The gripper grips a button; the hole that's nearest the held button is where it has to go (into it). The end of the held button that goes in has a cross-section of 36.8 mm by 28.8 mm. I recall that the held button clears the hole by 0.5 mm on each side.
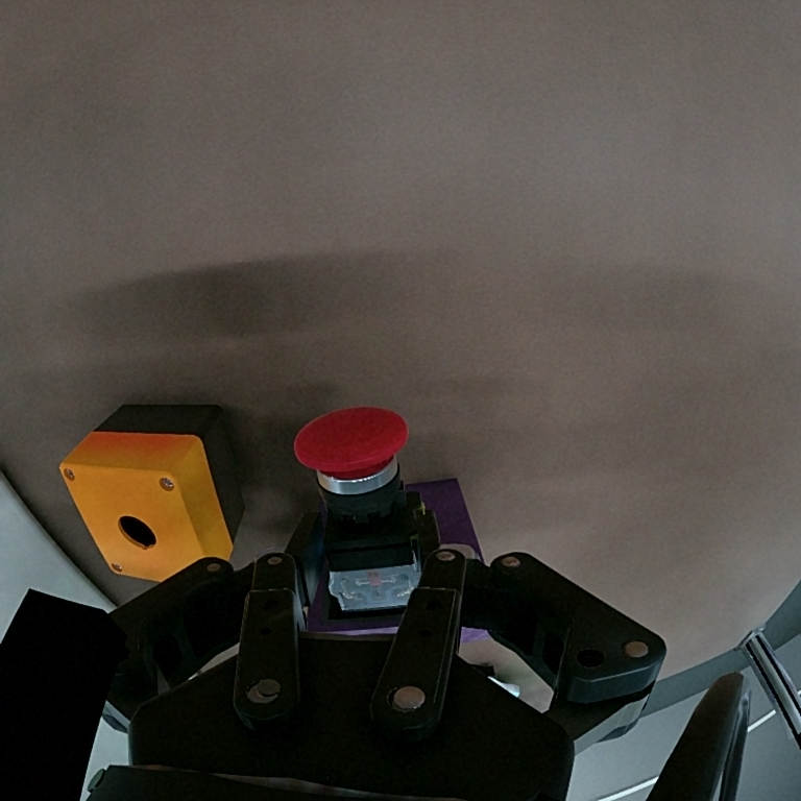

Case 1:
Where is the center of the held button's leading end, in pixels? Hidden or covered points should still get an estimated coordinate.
(381, 586)
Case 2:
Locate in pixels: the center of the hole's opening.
(371, 589)
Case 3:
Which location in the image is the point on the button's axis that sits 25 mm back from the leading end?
(372, 545)
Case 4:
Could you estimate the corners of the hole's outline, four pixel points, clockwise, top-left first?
(330, 567), (410, 560), (417, 612), (328, 619)
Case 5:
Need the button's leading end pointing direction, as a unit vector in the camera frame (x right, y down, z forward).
[0.11, 0.92, 0.37]
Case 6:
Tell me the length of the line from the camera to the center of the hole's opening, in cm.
18.3 cm
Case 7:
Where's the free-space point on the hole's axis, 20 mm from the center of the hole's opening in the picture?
(364, 561)
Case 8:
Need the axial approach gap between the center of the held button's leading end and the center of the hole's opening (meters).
0.0017 m
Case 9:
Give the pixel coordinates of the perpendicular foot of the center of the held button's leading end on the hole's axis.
(370, 587)
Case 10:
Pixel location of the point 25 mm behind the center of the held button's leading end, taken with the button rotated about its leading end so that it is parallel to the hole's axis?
(373, 549)
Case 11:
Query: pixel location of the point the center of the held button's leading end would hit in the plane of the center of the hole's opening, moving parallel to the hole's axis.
(381, 588)
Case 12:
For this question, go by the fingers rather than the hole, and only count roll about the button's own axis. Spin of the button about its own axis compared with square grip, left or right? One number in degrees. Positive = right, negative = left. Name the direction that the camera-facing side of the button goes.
2
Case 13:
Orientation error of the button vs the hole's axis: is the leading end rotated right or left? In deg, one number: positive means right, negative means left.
1
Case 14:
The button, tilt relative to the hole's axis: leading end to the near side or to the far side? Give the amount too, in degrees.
Near side, 5 degrees
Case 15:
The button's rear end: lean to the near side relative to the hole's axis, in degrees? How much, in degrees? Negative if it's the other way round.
-5
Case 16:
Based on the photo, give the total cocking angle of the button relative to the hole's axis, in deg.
5 degrees
